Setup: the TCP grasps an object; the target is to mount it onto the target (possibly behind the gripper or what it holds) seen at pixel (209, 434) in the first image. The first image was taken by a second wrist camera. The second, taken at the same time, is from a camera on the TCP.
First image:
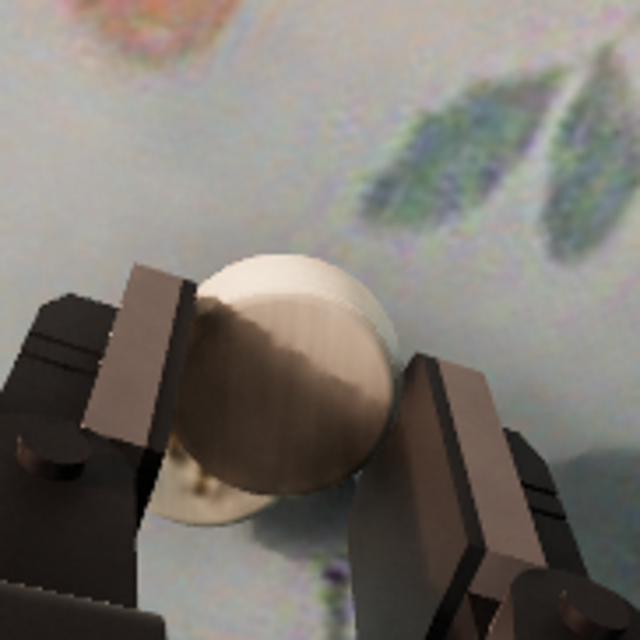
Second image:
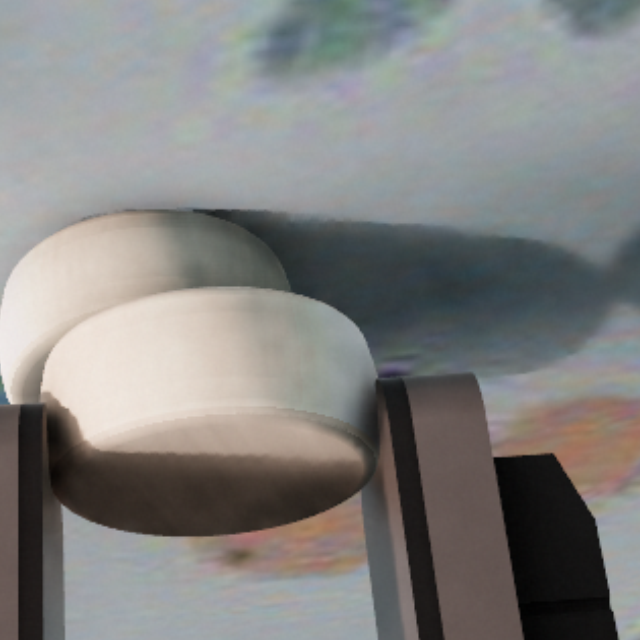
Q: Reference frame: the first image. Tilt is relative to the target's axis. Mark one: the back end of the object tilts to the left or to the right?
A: left

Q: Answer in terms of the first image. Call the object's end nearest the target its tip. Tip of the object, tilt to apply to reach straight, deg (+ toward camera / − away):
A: -6°

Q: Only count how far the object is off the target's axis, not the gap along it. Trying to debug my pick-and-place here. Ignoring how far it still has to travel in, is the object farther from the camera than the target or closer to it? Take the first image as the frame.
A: Closer

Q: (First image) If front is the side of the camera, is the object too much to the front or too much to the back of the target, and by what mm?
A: Too much to the front, 11 mm.

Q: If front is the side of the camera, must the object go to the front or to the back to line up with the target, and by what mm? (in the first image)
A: To the back, 11 mm.

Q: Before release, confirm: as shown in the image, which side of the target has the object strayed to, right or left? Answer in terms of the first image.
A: Right

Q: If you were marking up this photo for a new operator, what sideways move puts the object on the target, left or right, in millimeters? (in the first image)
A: Left, 9 mm

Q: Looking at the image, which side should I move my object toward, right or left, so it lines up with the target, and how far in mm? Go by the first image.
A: Left, 9 mm
